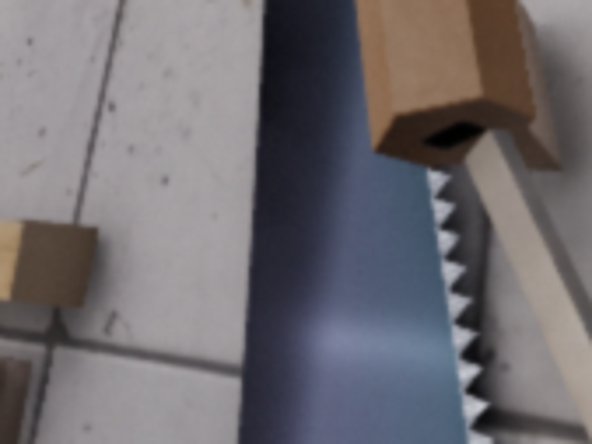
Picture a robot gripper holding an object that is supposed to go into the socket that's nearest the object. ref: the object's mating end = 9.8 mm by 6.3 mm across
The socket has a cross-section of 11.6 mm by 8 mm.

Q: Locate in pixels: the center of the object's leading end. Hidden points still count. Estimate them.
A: (485, 143)
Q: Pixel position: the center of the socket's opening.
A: (453, 135)
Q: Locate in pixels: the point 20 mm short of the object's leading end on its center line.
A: (527, 231)
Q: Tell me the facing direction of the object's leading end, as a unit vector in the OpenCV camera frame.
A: [-0.39, -0.80, 0.46]
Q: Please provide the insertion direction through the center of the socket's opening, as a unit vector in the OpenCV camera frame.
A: [-0.15, -0.90, 0.41]
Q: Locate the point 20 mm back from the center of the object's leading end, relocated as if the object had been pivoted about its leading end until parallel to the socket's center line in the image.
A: (501, 241)
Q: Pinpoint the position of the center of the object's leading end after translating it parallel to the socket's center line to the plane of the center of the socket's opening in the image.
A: (481, 120)
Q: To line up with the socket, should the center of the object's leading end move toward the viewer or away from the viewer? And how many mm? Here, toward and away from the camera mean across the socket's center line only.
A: away, 5.3 mm
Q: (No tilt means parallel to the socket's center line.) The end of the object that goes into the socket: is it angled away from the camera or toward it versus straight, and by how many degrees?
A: Away from the camera, 4°
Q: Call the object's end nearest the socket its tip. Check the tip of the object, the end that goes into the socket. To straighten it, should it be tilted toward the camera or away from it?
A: Toward the camera
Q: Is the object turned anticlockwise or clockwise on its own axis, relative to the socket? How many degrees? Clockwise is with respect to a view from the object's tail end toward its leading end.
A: Hard to tell from this view: probably between 13° clockwise and 20° anticlockwise. I'd look again from closer, or from another side.
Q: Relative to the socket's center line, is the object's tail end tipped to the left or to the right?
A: right
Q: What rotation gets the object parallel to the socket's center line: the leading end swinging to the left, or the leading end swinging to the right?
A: right
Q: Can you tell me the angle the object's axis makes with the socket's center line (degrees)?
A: 15°
